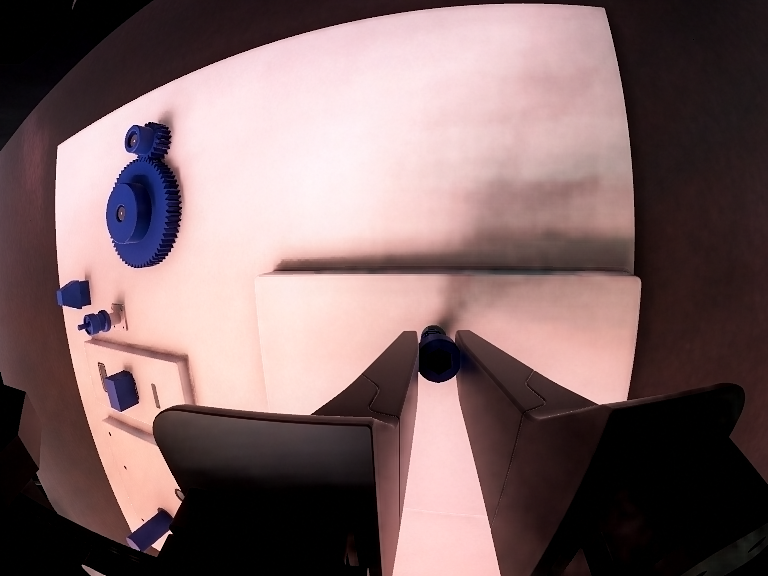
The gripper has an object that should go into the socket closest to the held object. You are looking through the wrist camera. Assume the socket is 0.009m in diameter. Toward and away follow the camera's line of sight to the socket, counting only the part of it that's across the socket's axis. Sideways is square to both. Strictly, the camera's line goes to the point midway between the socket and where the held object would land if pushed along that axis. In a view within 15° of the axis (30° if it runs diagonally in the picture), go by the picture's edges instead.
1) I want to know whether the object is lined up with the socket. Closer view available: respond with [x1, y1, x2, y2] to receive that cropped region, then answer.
[370, 300, 470, 400]
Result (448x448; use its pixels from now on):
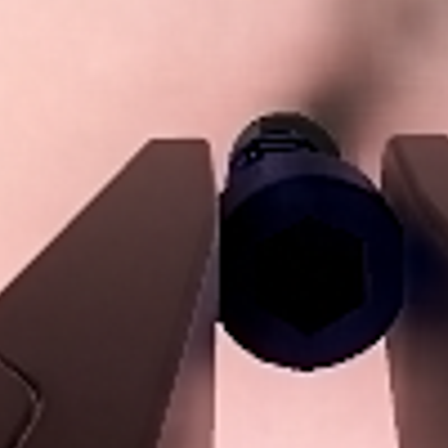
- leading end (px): (276, 181)
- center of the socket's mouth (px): (285, 168)
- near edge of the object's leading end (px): (300, 134)
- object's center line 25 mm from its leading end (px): (304, 260)
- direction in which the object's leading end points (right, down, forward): [0.06, -0.06, 1.00]
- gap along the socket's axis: 3 mm
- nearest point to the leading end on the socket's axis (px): (278, 180)
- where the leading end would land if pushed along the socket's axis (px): (283, 169)
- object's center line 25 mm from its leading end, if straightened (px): (215, 290)
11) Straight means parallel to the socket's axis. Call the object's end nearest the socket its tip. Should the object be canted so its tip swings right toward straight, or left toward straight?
Right
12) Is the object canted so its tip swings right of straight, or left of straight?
Left
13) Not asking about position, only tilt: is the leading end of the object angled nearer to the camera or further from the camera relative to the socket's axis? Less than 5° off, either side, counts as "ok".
further
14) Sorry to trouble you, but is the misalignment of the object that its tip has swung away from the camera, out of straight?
Yes
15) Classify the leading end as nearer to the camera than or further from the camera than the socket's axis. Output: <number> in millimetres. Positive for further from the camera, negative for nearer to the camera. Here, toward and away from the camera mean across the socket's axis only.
0
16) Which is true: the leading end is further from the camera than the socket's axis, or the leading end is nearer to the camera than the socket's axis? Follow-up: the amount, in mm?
0 mm
